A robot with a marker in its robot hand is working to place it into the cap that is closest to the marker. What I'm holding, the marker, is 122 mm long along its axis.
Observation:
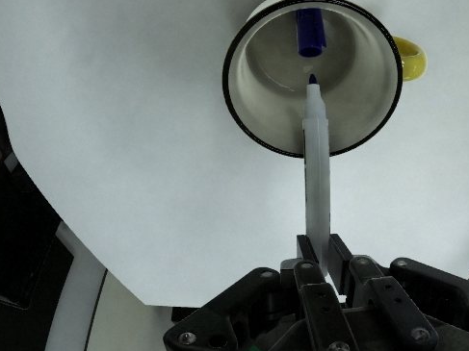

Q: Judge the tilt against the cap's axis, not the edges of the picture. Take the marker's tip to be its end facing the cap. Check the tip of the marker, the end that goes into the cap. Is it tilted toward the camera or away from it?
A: Toward the camera
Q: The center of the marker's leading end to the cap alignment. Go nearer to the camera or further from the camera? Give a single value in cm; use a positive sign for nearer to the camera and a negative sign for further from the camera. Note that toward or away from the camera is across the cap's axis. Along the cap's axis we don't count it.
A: -0.8
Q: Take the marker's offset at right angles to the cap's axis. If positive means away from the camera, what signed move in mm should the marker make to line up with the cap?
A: +8 mm
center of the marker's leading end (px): (312, 73)
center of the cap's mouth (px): (310, 52)
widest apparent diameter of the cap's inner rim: 21 px
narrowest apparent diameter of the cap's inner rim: 10 px
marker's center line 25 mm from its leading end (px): (314, 114)
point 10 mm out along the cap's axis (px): (311, 65)
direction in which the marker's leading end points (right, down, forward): [-0.04, -0.99, -0.15]
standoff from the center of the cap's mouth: 2.0 cm
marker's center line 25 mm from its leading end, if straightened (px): (315, 113)
